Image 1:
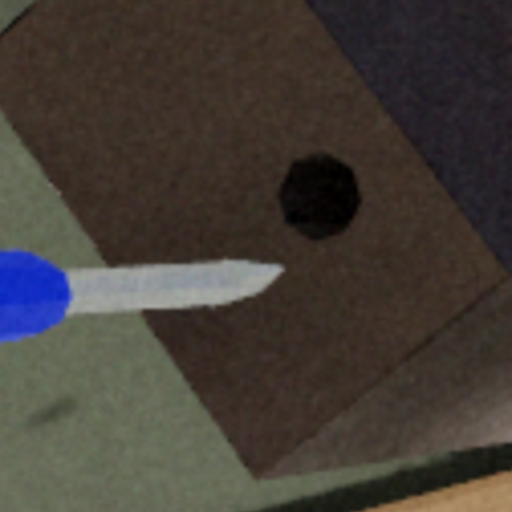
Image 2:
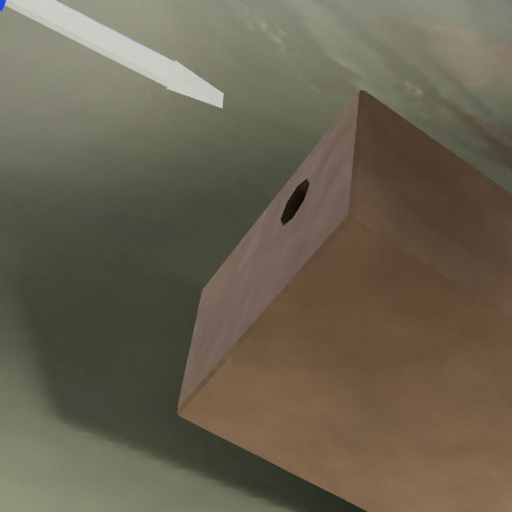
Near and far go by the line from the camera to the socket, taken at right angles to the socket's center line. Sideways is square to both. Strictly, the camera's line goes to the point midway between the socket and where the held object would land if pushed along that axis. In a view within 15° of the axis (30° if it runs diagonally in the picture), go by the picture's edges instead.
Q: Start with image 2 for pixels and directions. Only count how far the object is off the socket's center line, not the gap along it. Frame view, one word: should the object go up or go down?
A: down
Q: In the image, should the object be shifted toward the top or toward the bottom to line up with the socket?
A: Toward the bottom
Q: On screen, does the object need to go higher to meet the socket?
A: No
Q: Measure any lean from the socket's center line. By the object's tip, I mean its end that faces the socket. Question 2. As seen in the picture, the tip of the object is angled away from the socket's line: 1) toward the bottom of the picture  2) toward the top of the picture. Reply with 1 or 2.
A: 2
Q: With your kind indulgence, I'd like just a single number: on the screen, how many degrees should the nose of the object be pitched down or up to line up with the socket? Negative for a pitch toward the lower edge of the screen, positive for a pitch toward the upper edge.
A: -6°
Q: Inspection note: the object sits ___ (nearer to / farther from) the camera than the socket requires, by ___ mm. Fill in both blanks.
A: Nearer to, 4 mm
